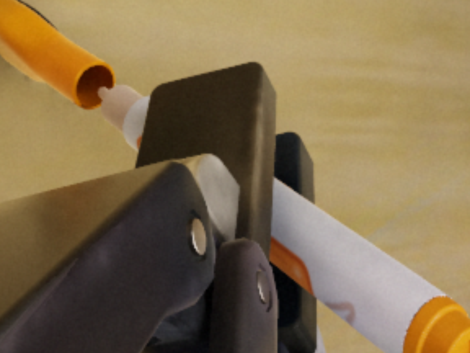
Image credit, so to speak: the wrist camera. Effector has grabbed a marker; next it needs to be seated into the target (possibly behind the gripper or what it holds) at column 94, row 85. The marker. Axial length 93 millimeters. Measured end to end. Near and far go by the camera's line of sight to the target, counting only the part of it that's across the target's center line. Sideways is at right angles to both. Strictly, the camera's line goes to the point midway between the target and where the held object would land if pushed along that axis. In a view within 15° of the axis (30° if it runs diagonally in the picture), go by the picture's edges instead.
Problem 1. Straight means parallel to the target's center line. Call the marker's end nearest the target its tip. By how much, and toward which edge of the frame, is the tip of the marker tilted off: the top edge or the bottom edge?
2° toward the top edge
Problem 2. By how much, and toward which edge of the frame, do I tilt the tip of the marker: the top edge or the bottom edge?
2° toward the bottom edge
